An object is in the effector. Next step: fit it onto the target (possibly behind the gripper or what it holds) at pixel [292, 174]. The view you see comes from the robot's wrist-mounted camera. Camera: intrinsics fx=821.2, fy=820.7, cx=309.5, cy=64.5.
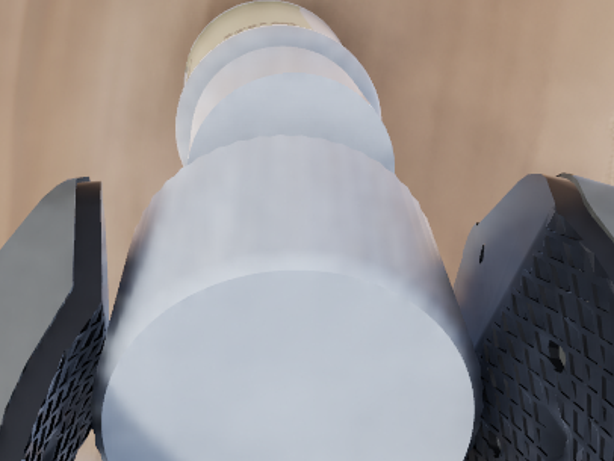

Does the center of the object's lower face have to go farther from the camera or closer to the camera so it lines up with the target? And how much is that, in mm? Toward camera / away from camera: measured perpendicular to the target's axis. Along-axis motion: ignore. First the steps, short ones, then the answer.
Leading end at (283, 274), target at (292, 174)
Gap along the axis ≈ 29.0 mm
Pushed straight on, it lands at (268, 189)
Its miss has a component of 9.5 px farther from the camera
Scale that way ≈ 6.18 px/mm
Offset = 9.5 / 6.18 = 1.5 mm
Answer: closer, 1.5 mm
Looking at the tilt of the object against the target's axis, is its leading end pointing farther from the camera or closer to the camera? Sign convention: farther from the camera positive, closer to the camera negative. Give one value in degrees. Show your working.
If it were straight, the object would be seen about 26° from end-on
It's seen about 35° from end-on
Its rear end leans 35 - 26 = 9° farther from the camera, so its leading end points closer to the camera
Answer: -9
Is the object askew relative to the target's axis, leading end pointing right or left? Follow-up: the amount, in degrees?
right, 4°
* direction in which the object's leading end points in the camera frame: [-0.06, -0.35, 0.94]
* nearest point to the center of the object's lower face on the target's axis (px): (313, 255)
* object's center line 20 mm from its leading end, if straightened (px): (299, 368)
